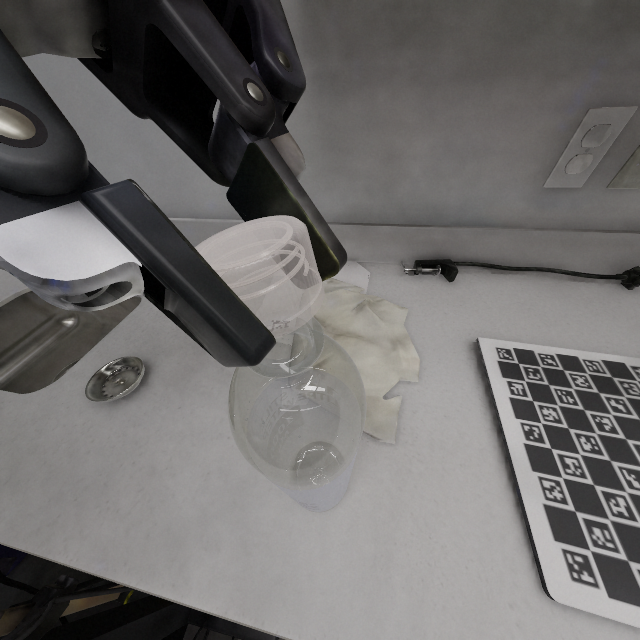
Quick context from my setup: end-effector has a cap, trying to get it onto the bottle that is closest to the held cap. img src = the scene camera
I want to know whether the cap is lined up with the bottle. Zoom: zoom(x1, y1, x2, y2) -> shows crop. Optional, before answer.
zoom(130, 210, 380, 460)
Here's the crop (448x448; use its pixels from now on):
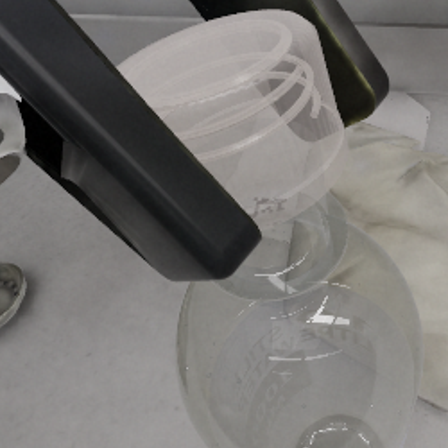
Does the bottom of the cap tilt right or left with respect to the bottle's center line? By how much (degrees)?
right, 8 degrees
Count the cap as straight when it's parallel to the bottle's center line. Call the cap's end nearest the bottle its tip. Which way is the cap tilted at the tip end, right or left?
Right
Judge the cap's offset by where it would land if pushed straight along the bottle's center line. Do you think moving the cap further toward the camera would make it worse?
Yes
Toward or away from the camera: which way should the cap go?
Away from the camera
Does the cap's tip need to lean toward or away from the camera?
It needs to lean away from the camera.
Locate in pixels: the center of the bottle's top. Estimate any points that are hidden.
x=272, y=226
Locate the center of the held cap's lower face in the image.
x=256, y=166
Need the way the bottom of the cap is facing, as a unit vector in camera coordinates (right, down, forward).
[0.22, 0.72, 0.66]
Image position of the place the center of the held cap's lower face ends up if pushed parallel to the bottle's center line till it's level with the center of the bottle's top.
x=276, y=240
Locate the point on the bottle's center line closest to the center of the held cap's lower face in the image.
x=252, y=151
